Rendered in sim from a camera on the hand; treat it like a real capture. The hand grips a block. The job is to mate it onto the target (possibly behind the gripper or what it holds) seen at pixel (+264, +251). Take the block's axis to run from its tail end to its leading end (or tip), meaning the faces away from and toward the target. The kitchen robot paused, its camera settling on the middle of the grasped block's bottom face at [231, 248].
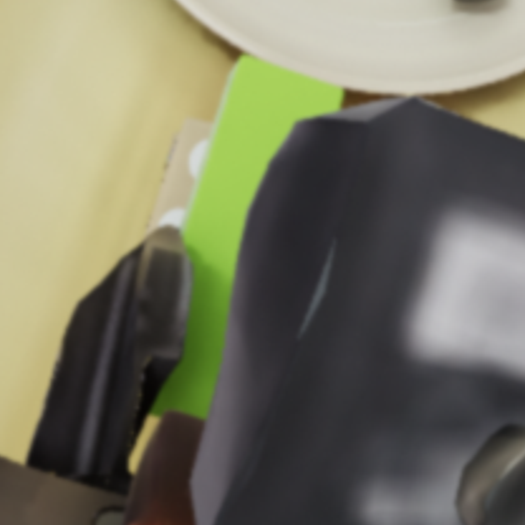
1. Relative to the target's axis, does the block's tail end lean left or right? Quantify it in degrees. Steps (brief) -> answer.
Leading end at [231, 248]
10 mm back along its center line: [241, 244]
If it were straight, that would be at [232, 248]
The difference has a component of 8.4 px right
At about 5.27 px/mm, that's 8.4 / 5.27 = 1.6 mm
Its tail end leans asin(1.6 / 10) = 9° that way, so its leading end points left
Answer: 9 degrees right
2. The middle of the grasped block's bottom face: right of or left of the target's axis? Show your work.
Leading end at [231, 248], target at [264, 251]
Gap along the axis ≈ 20.2 mm
Pushed straight on, it lands at [228, 248]
Its miss has a component of 35.4 px left
Scale that way ≈ 4.42 px/mm
Offset = 35.4 / 4.42 = 8.0 mm
Answer: Left
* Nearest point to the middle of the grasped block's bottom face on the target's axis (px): [270, 252]
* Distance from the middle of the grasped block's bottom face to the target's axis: 8.1 mm
